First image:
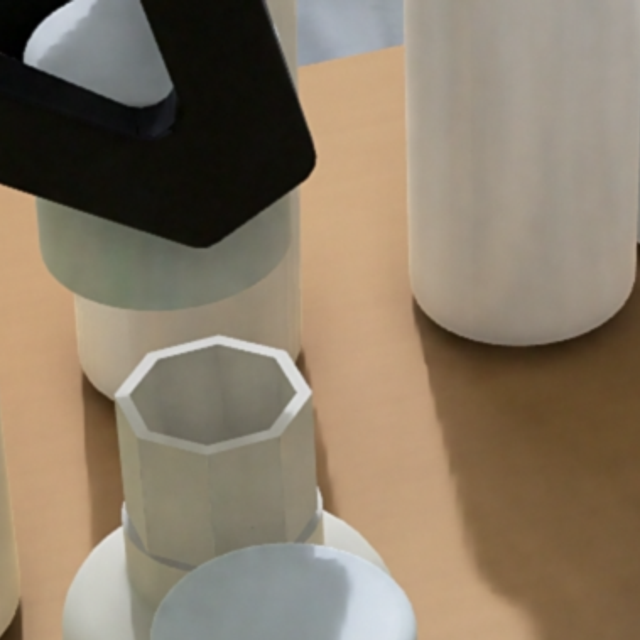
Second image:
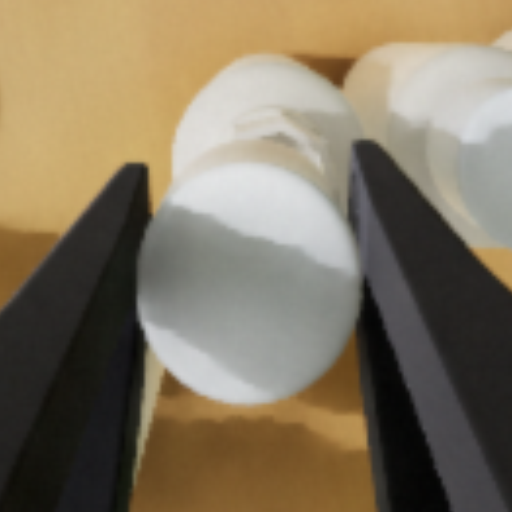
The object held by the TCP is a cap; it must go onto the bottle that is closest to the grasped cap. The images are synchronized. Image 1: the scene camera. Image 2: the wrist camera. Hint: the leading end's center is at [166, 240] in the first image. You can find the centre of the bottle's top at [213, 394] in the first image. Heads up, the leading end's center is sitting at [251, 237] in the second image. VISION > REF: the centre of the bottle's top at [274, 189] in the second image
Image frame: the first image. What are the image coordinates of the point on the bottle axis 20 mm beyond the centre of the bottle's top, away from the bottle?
[200, 231]
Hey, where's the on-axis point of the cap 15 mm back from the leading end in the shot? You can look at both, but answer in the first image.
[156, 111]
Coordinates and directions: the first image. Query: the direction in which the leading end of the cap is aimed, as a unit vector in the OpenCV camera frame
[0.09, 0.78, 0.62]
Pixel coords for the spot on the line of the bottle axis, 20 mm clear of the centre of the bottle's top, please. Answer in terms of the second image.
[276, 214]
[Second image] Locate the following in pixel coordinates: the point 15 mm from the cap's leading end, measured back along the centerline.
[249, 265]
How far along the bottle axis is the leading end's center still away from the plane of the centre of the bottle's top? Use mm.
17.1 mm
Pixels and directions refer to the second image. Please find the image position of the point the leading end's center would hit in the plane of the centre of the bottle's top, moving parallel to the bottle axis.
[252, 212]
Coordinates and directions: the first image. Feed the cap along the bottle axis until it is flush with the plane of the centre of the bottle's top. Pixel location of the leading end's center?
[177, 378]
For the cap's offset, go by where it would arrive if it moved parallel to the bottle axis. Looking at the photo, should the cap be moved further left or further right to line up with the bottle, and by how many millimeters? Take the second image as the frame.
Further right, 3.3 mm
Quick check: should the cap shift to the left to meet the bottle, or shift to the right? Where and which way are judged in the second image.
It should shift to the right.
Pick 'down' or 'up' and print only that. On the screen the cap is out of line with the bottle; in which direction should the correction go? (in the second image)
up
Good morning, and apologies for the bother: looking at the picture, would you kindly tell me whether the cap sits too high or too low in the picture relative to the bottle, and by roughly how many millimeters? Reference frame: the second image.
Too low, by 3.3 mm
